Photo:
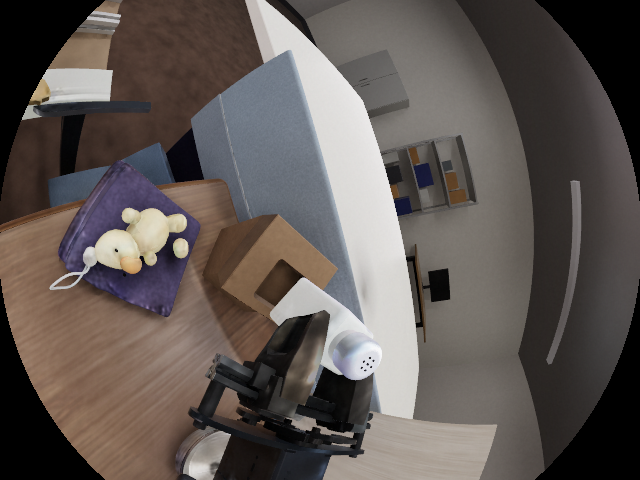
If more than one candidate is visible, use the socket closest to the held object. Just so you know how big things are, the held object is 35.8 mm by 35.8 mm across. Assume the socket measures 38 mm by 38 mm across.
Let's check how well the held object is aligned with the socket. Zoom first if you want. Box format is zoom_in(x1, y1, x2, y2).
zoom_in(190, 210, 400, 420)
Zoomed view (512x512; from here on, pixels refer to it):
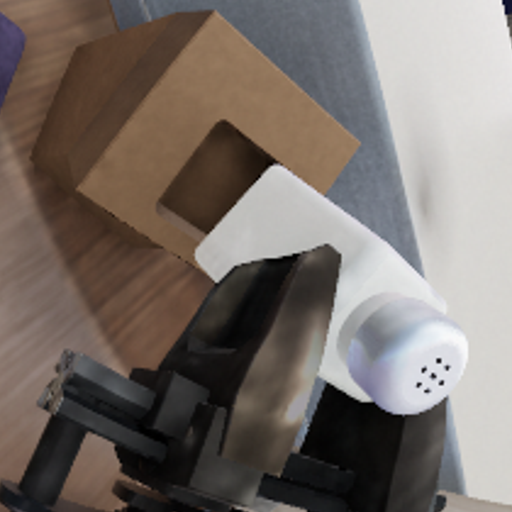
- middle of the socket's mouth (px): [229, 194]
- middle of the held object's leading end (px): [272, 242]
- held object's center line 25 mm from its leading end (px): [309, 275]
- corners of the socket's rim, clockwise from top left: [221, 115], [300, 179], [237, 265], [150, 210]
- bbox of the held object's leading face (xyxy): [189, 160, 347, 316]
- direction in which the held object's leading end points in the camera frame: [-0.44, -0.06, 0.90]
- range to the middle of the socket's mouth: 18.1 cm
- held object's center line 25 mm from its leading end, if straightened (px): [314, 277]

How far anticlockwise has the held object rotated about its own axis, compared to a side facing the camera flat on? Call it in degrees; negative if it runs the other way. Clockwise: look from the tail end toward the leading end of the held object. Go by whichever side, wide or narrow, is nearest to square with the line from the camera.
1

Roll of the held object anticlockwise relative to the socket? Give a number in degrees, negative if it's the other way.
-6

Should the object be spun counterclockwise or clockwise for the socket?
Counterclockwise

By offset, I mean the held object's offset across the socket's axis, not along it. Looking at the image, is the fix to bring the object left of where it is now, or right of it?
The fix is to bring it left.

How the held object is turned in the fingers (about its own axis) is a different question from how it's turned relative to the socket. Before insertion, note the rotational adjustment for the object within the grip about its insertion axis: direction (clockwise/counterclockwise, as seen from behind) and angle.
Counterclockwise, 5°

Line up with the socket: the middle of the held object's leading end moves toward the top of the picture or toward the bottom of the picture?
up

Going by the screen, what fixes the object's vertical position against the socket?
Bring it higher

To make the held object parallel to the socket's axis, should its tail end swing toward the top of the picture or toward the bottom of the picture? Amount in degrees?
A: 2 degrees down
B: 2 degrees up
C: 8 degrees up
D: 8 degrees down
A

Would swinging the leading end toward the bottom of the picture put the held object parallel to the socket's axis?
no
